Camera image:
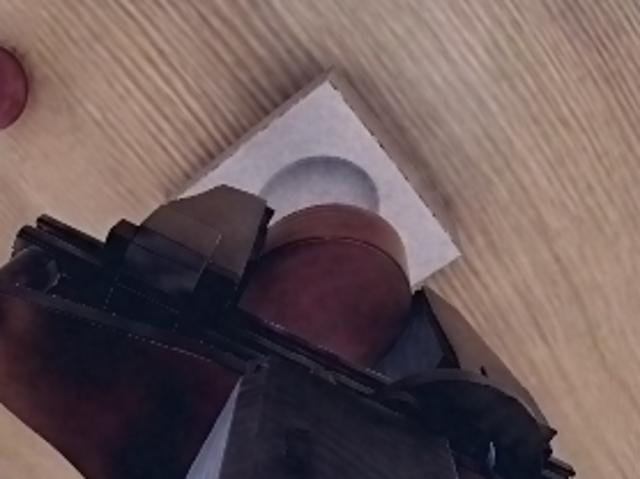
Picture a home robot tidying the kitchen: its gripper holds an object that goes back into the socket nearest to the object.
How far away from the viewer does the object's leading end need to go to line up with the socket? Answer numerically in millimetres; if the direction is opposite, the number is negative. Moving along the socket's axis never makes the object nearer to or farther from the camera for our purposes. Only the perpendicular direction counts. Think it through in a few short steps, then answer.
Leading end at [321, 277], socket at [314, 213]
Gap along the axis ≈ 60.0 mm
Pushed straight in, it lands at [337, 188]
Its miss has a component of 30.0 px toward the viewer
Scale that way ≈ 2.95 px/mm
Offset = 30.0 / 2.95 = 10.2 mm
Answer: +10.2
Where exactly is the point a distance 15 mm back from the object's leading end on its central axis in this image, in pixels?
[316, 311]
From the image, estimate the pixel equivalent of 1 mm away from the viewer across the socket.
2.9
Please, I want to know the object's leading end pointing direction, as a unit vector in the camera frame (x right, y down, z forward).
[0.13, -0.51, 0.85]
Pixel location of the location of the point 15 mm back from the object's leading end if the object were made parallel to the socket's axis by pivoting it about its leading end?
[315, 311]
